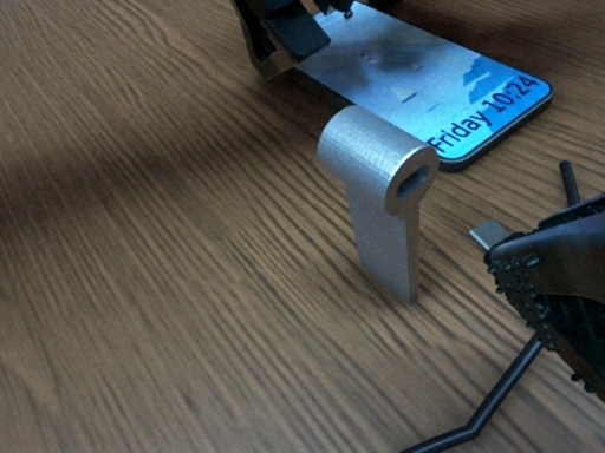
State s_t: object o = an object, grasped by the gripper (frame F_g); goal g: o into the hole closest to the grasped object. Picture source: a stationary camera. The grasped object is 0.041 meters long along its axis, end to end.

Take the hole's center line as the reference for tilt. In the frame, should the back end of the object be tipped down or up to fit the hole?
up

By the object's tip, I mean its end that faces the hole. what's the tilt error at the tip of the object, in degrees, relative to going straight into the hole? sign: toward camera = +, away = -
-7°

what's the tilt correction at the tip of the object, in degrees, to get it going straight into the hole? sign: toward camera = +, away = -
+7°
